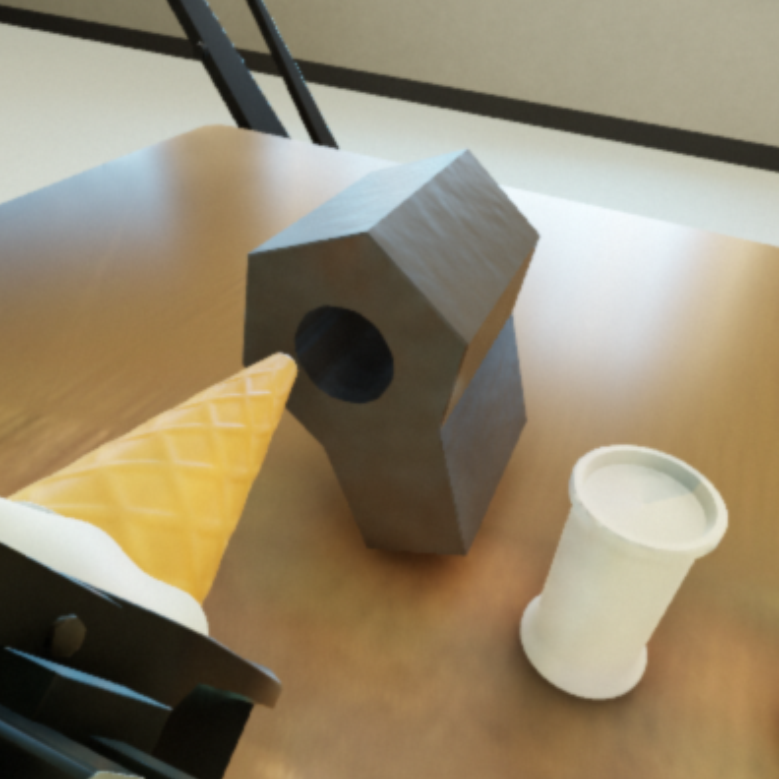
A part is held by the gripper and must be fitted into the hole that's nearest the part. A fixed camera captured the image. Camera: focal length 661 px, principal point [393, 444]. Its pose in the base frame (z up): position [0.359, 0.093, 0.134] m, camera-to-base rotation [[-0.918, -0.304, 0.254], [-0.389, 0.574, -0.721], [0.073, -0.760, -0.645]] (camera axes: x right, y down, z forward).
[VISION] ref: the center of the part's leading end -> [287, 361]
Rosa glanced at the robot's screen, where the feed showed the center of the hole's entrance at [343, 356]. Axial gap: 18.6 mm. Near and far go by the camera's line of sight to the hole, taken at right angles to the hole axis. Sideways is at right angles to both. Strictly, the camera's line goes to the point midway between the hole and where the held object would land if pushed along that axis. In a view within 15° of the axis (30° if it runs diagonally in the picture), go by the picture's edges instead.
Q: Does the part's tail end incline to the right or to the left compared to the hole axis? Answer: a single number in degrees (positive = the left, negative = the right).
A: -2.9
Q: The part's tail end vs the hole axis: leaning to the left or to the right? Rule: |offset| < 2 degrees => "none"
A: right
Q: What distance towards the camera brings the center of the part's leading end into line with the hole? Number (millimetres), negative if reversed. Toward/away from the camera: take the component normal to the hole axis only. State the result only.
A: -5.6
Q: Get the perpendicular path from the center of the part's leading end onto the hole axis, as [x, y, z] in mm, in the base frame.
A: [-2.4, 0.0, -8.6]
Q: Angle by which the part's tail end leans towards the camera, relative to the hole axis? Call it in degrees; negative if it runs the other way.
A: -2.0
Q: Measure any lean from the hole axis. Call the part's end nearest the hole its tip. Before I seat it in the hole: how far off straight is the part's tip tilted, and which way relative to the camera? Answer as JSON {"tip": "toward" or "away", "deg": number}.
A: {"tip": "toward", "deg": 2.0}
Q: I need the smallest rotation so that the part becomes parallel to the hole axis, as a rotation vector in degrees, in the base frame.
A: [3, 0, -1]
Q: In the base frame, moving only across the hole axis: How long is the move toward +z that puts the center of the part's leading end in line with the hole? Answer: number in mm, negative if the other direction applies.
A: -8.6
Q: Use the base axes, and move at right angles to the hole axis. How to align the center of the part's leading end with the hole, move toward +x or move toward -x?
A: -x
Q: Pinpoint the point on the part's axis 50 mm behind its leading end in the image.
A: [104, 566]
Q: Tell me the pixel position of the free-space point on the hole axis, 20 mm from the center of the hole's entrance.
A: [296, 407]
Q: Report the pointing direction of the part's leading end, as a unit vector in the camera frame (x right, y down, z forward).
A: [0.37, -0.62, 0.69]
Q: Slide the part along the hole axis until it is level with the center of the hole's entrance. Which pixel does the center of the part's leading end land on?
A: [333, 317]
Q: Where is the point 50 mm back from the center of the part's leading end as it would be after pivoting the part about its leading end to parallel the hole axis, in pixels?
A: [92, 549]
